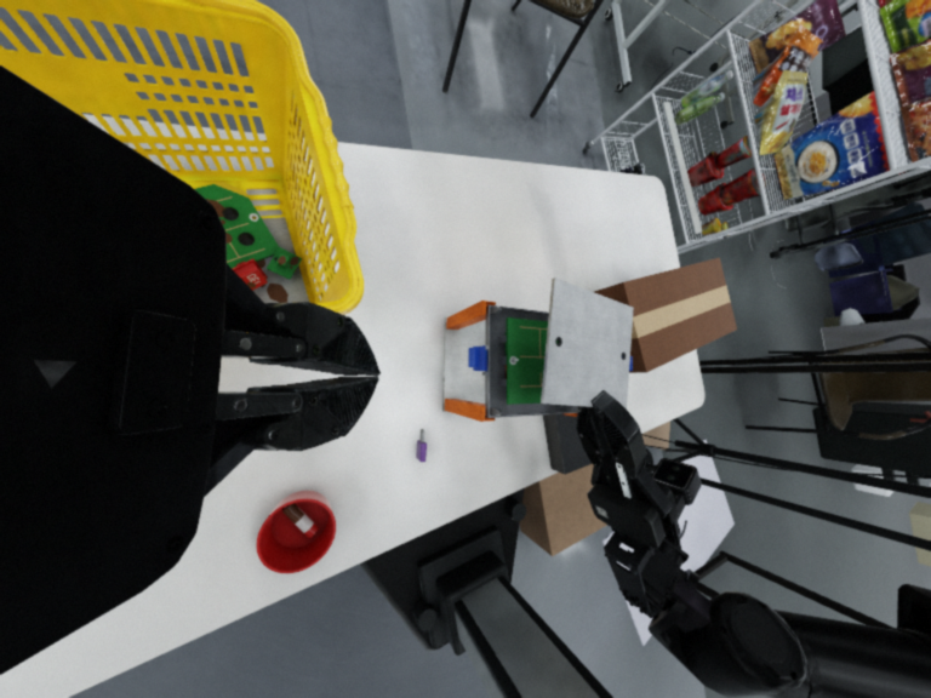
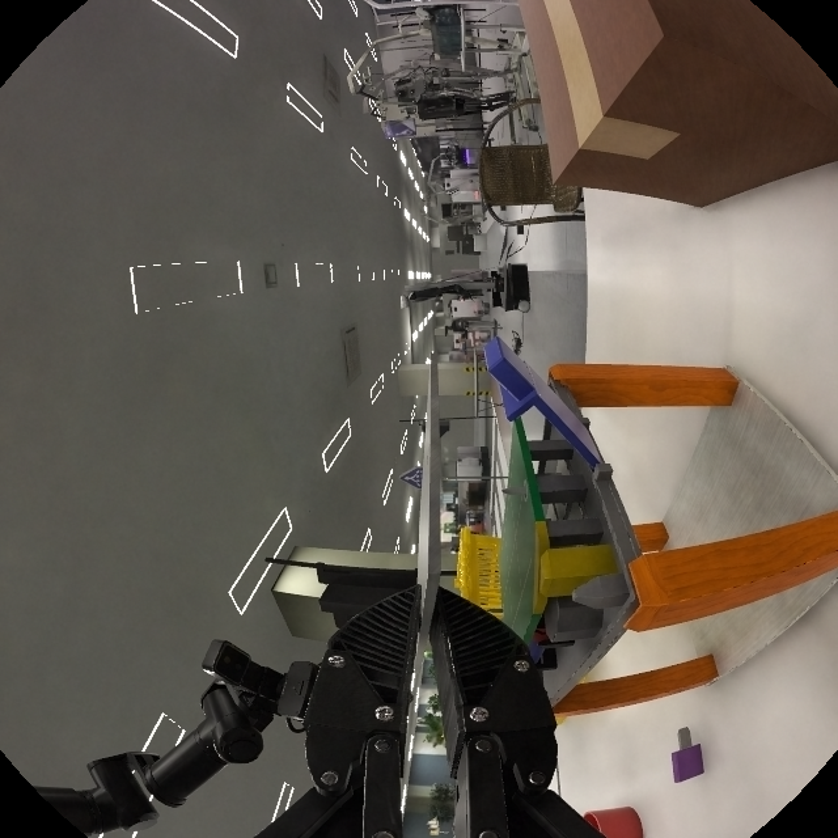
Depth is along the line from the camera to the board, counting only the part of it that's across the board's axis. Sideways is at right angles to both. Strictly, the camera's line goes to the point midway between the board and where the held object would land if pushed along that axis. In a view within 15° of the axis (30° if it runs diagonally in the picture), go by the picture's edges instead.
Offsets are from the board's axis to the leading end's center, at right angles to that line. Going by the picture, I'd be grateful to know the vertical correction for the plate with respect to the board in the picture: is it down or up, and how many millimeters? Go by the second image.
Down, 19.6 mm
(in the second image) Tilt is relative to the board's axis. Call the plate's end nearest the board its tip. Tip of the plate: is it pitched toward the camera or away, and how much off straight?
Away, 7.6°
